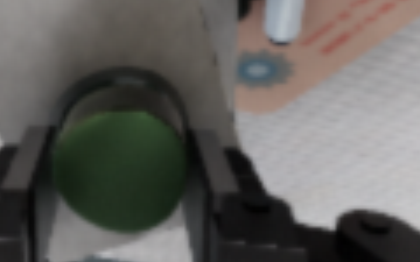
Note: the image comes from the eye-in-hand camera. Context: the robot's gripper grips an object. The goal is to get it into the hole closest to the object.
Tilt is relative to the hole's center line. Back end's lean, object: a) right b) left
b

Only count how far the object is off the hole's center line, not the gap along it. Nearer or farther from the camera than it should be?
nearer
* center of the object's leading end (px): (124, 139)
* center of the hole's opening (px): (119, 135)
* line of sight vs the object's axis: 23°
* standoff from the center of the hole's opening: 7.2 mm
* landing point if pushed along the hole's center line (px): (121, 129)
